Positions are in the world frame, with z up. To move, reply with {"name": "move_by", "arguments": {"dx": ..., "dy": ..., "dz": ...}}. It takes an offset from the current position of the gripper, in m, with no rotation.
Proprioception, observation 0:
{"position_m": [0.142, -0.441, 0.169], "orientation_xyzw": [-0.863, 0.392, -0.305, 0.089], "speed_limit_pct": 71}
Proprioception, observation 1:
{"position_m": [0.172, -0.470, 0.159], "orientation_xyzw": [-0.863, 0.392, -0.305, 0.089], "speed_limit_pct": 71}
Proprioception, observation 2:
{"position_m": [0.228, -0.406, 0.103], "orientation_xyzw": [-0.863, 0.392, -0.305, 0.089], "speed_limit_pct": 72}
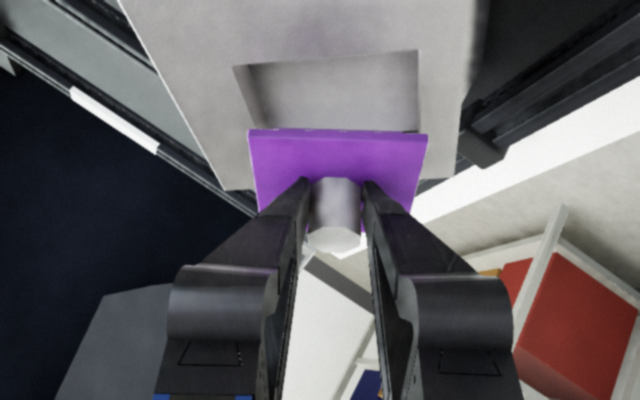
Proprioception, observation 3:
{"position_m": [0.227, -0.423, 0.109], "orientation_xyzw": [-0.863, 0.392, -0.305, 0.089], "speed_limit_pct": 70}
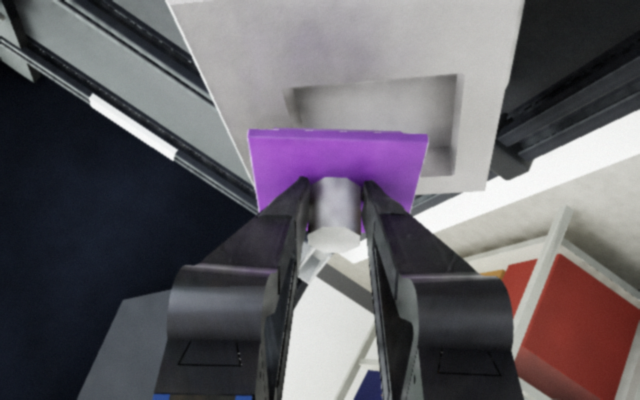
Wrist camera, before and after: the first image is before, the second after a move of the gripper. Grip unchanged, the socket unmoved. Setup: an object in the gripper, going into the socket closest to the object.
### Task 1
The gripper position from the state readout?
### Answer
[0.227, -0.423, 0.109]

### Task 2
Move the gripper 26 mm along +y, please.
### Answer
{"name": "move_by", "arguments": {"dx": 0.000, "dy": 0.026, "dz": 0.000}}
